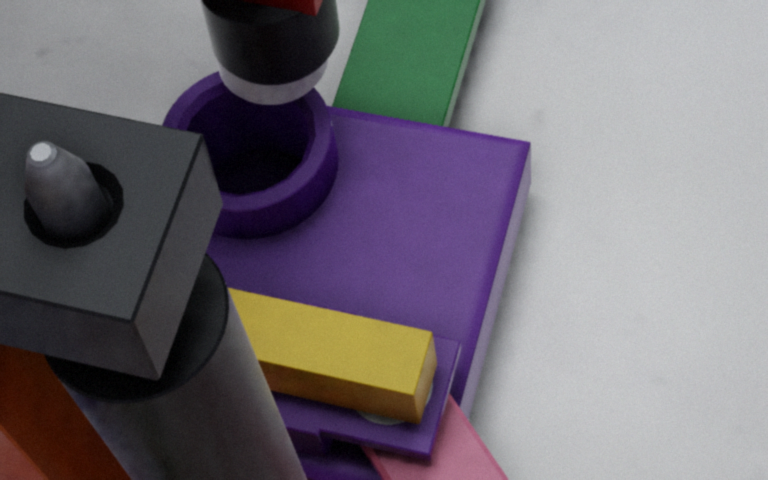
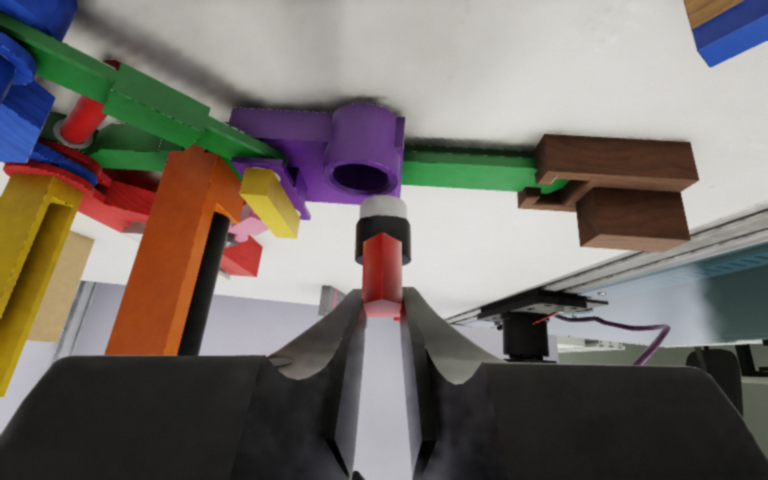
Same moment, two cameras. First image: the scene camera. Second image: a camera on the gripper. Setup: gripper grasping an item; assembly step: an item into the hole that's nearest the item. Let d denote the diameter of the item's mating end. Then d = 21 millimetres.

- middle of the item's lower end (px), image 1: [274, 67]
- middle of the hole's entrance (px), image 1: [244, 135]
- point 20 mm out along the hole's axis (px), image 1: [225, 74]
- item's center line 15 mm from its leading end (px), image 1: [264, 14]
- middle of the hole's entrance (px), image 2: [360, 180]
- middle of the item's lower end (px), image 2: [383, 203]
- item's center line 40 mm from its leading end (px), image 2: [382, 293]
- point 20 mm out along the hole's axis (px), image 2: [355, 222]
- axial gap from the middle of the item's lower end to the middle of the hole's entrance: 8.7 mm
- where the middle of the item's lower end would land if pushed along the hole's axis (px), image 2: [385, 186]
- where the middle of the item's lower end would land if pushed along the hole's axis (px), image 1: [281, 93]
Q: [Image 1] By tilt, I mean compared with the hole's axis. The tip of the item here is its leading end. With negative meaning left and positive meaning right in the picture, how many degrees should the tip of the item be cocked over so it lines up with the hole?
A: 2.7°
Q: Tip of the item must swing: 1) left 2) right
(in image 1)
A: 2
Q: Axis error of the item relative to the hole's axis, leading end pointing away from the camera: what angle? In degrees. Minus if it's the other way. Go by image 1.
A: -3.3
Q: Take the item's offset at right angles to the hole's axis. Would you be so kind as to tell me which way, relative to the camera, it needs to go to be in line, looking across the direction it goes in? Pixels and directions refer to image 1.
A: Toward the camera
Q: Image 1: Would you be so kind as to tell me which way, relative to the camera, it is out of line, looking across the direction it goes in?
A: Away from the camera
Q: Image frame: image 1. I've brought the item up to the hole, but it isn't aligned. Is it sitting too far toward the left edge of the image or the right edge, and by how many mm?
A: The right edge, 9.3 mm
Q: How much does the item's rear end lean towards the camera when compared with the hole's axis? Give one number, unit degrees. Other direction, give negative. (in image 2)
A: -0.2
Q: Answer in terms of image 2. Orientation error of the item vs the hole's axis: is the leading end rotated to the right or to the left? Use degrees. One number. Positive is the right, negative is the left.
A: -4.2
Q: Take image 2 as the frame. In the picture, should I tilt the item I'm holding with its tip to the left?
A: No
